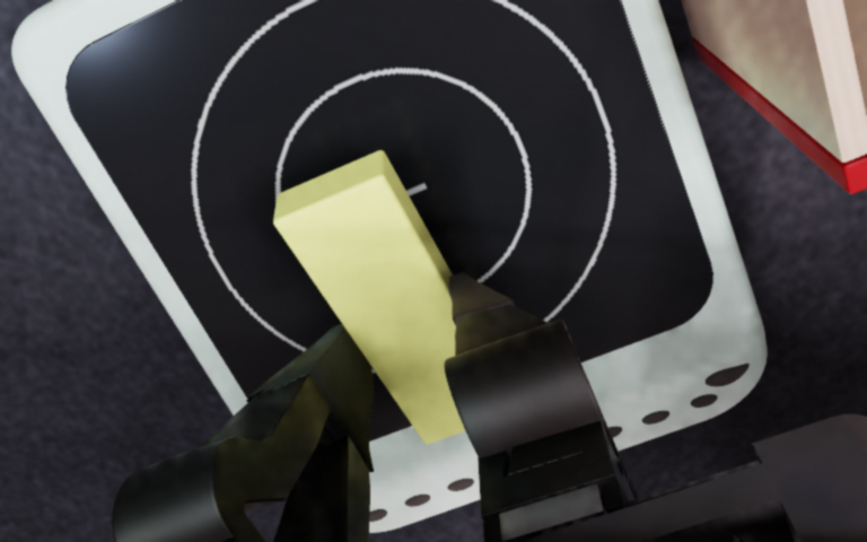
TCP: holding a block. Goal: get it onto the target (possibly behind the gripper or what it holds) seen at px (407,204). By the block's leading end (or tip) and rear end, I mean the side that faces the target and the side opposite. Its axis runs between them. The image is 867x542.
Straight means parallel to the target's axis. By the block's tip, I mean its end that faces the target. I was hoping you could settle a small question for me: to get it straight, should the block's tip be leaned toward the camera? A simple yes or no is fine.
No

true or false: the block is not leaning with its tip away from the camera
true

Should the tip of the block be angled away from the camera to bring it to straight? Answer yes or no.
yes

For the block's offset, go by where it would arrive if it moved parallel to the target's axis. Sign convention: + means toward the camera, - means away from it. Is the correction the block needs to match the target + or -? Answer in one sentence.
The correction is +.

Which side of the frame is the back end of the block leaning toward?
Right

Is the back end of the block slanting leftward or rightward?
It slants rightward.
